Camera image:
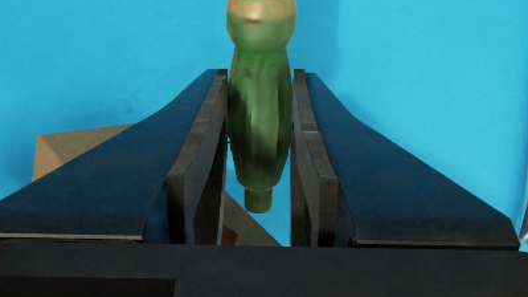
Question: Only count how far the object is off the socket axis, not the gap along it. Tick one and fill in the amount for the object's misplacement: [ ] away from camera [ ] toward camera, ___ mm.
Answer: Away from camera, 1.4 mm
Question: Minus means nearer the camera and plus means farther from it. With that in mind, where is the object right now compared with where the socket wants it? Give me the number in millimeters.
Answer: +1.4 mm
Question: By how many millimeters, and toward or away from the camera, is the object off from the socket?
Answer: 1.4 mm away from the camera.
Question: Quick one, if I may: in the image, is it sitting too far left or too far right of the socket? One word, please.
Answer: right
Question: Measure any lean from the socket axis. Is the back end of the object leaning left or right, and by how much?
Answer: Left, 12.8°
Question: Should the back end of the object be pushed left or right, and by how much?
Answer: Right, 12.8°
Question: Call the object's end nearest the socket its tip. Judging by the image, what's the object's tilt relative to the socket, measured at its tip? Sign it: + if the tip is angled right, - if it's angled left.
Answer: 12.8°
